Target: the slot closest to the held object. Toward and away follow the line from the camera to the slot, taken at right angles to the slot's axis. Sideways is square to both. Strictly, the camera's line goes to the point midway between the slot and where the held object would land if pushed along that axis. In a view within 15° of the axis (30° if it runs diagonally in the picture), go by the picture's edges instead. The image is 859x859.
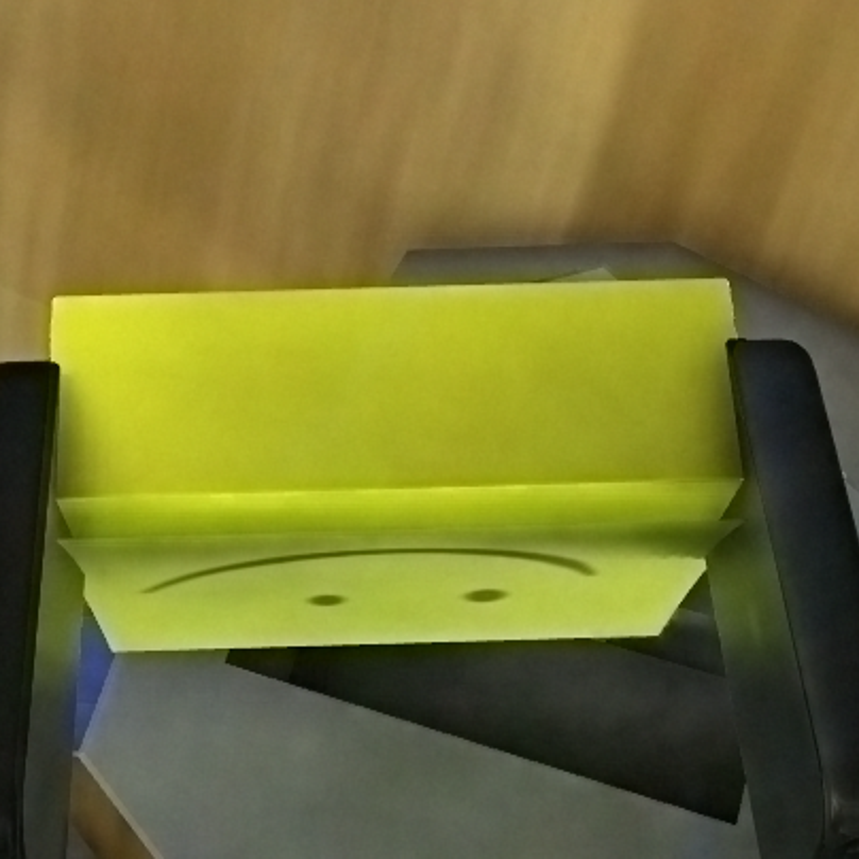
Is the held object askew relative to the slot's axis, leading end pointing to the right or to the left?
Left
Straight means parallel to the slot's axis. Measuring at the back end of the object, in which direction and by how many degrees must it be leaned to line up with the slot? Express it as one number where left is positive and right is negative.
+9°
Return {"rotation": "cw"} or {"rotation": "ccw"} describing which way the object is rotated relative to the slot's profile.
{"rotation": "ccw"}
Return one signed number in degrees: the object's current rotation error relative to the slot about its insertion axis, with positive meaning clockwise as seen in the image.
-20
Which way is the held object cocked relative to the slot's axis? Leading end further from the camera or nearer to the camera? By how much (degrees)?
6 degrees further
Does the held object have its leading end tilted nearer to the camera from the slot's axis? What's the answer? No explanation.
No
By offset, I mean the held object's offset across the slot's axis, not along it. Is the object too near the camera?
No
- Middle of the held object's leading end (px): [381, 558]
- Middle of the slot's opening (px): [494, 649]
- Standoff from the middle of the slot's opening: 18.9 mm
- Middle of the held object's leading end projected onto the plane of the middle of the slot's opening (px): [412, 610]
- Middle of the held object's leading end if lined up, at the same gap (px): [470, 600]
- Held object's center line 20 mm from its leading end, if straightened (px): [343, 493]
